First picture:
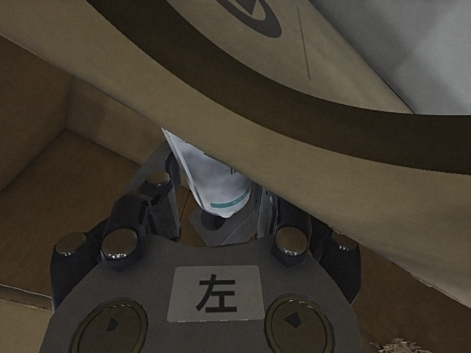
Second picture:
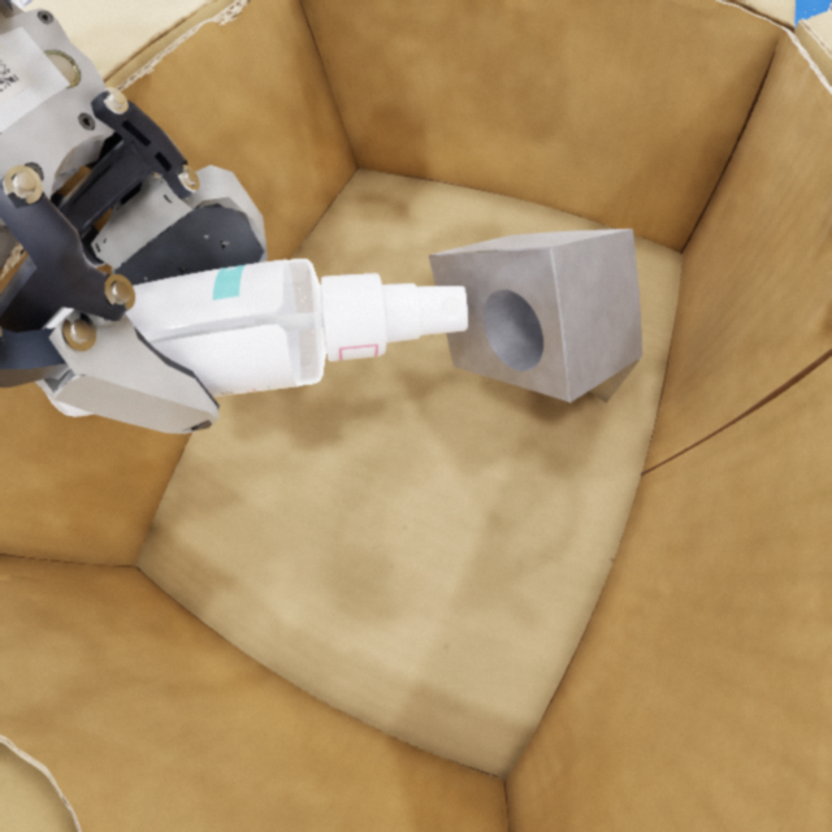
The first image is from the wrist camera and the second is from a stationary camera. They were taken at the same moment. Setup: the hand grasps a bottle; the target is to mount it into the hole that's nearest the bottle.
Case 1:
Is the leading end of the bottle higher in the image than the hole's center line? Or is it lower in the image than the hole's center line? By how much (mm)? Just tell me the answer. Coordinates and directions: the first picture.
higher, 9.7 mm
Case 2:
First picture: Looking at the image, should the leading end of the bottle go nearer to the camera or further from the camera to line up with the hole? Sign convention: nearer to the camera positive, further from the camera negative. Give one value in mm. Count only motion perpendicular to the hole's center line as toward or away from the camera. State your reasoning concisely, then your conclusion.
The first picture: leading end at (225, 210), hole at (213, 216)
The second picture: leading end at (464, 308), hole at (511, 331)
Let g be the gap along the axis, d the offset away from the first picture's camera, and s the offset downward in the first picture
s ≈ -9.7 mm
In the first picture it looks -8.3 mm out along the axis: 0.51 g + 0.86 d + 0.04 s = -8.3
In the second picture it looks 11.2 mm out along the axis: 0.77 g - 0.01 d - 0.64 s = 11.2
Solving: g = 6.3 mm, d = -12.9 mm
Answer: -12.9
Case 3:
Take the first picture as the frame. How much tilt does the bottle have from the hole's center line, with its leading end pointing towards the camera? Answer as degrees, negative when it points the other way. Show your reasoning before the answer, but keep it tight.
Leading end at (225, 210)
50 mm back along its center line: (222, 188)
If it were straight, that would be at (195, 194)
The difference has a component of 18.3 px nearer to the camera
At about 1.19 px/mm, that's 18.3 / 1.19 = 15.4 mm
Its rear end leans asin(15.4 / 50) = 18° that way, so its leading end points further from the camera
Answer: -18
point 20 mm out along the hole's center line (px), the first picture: (202, 211)
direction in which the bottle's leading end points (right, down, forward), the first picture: [0.01, 0.43, 0.90]
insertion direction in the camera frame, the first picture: [0.39, 0.34, 0.86]
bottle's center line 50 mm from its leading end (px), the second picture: (307, 321)
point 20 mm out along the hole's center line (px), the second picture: (462, 351)
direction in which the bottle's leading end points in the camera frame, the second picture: [0.98, -0.11, 0.17]
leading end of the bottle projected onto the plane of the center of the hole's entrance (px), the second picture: (478, 303)
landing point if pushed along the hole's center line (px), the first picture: (228, 211)
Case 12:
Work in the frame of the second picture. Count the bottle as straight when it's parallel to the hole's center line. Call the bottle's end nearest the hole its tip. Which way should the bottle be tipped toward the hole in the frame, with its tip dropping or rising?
rising
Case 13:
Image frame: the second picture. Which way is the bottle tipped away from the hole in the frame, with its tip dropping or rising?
dropping
